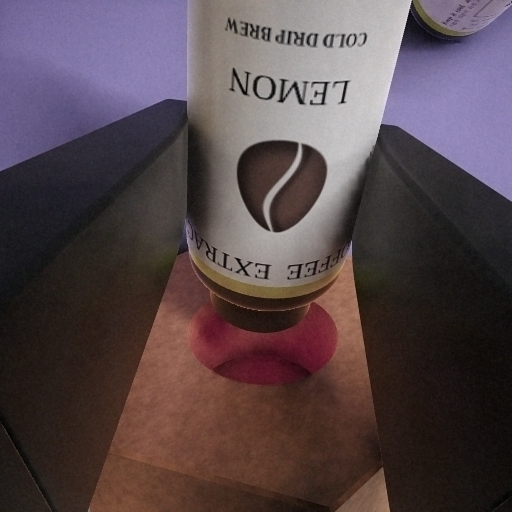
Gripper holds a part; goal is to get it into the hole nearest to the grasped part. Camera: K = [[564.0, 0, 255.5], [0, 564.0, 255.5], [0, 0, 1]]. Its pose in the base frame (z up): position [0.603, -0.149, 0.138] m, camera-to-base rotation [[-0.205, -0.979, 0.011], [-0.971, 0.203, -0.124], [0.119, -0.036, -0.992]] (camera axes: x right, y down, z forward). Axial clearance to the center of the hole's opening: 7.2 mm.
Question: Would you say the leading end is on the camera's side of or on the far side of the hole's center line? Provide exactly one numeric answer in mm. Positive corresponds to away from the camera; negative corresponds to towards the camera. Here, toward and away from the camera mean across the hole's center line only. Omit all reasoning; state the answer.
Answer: 0.0

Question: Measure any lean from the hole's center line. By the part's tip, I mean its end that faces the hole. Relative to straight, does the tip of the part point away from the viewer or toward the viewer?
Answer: away

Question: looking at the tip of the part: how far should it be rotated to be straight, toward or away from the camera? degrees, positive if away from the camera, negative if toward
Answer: -9°

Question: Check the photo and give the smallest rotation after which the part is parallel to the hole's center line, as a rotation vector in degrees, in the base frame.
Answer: [0, 9, 2]

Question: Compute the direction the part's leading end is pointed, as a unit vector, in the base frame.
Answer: [-0.72, 0.16, -0.68]

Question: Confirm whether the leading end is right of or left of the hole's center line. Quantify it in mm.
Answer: left, 0.6 mm

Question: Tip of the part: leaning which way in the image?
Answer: Left

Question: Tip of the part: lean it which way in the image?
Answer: Right

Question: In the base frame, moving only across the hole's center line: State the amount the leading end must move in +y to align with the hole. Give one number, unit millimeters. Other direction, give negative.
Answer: -0.6

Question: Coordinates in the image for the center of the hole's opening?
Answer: (262, 330)

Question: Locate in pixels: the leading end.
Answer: (260, 295)

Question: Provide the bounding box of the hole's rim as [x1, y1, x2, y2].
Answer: [188, 288, 338, 384]

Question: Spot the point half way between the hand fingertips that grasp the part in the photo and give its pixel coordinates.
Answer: (286, 135)

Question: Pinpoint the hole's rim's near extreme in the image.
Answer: (261, 384)

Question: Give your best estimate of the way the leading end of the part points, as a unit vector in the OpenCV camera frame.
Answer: [-0.08, 0.76, 0.64]

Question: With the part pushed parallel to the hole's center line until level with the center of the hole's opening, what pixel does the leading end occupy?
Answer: (259, 330)

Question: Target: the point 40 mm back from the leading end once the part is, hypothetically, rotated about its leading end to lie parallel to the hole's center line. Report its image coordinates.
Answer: (268, 30)

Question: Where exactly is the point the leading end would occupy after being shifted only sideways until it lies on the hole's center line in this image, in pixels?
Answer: (264, 295)
